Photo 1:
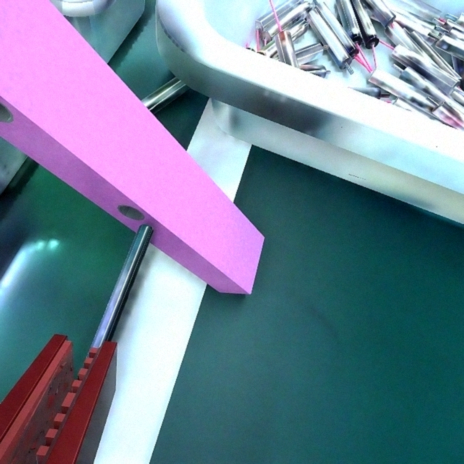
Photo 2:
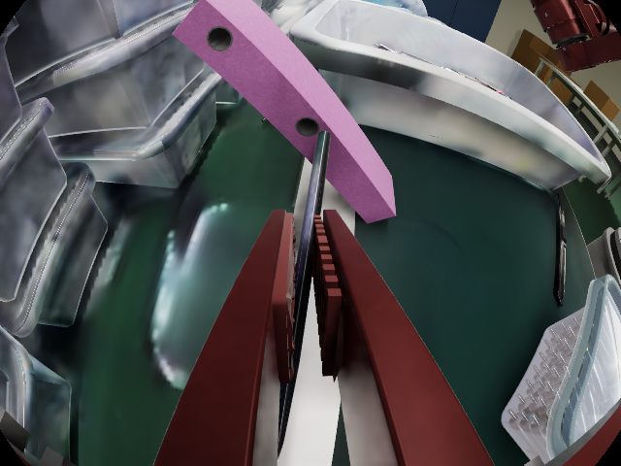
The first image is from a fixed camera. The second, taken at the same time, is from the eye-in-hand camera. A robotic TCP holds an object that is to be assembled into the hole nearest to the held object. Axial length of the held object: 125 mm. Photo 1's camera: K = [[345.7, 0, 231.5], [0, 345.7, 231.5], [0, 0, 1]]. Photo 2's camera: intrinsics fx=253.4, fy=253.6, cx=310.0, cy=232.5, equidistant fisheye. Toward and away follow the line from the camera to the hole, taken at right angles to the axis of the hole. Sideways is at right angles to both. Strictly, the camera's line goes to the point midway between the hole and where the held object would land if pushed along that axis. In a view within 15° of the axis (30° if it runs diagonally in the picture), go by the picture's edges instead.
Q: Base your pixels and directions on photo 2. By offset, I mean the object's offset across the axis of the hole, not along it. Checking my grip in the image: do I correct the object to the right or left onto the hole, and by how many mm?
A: Left, 7.7 mm
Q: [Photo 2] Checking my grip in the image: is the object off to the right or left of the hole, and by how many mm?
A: Right, 7.7 mm
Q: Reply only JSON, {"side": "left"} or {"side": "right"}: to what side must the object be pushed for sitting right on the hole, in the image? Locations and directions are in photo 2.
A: {"side": "left"}
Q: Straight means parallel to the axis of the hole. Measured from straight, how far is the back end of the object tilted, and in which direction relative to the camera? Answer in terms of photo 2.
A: 9.5°, away from the camera
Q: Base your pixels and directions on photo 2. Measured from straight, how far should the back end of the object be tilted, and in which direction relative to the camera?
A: 9.5°, toward the camera
